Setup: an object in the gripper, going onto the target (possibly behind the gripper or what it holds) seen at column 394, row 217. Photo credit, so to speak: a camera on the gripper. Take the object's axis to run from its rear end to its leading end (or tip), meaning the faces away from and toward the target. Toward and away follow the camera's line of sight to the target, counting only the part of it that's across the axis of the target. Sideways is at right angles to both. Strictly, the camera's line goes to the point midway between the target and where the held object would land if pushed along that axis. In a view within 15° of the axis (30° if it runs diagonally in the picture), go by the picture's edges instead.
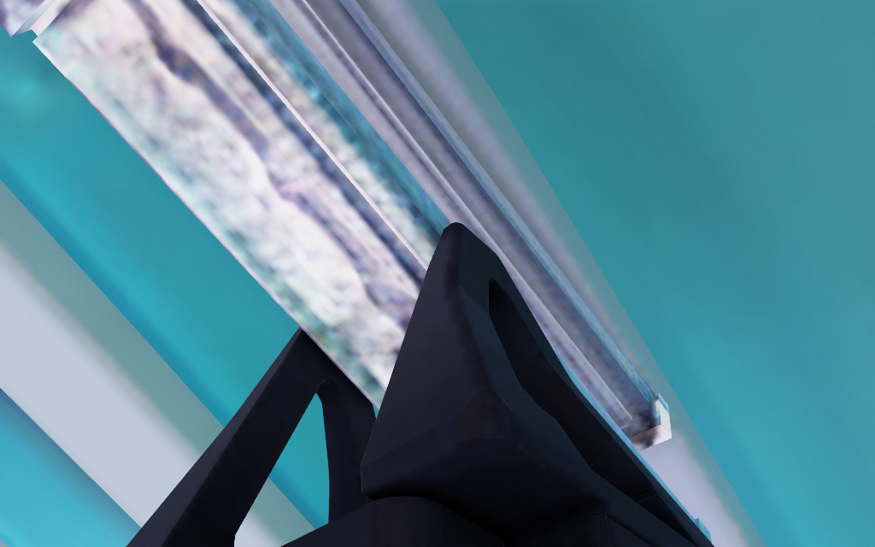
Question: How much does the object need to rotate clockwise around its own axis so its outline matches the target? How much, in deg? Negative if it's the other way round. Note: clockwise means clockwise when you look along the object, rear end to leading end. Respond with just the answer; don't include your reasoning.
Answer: 1.3

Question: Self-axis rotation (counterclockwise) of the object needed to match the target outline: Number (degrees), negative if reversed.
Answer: -1.3

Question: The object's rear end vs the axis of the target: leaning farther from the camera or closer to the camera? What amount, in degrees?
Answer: closer, 1.3°
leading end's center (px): [406, 293]
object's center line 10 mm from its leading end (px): [396, 317]
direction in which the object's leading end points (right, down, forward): [0.17, -0.48, 0.86]
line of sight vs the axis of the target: 29.6°
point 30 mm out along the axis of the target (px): [365, 279]
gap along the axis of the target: 28.9 mm
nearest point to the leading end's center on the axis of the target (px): [366, 276]
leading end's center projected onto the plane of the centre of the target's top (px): [429, 231]
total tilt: 1.4°
